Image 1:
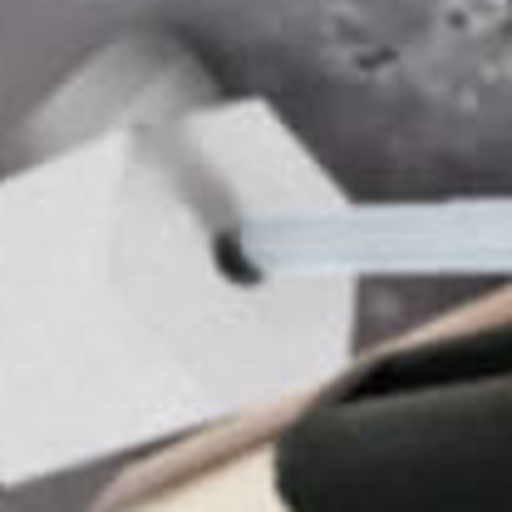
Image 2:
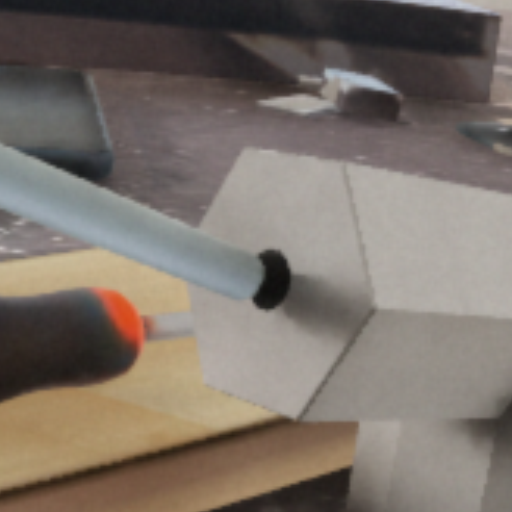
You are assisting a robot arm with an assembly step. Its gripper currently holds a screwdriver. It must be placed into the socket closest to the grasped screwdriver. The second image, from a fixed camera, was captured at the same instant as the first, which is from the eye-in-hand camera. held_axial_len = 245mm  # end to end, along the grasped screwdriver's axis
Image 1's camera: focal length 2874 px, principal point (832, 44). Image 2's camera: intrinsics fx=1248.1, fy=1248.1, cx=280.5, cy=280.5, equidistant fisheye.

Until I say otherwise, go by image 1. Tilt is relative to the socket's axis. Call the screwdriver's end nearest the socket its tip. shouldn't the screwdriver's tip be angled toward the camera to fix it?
yes
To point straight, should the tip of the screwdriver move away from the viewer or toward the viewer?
toward
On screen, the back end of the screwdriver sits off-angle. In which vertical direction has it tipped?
Down
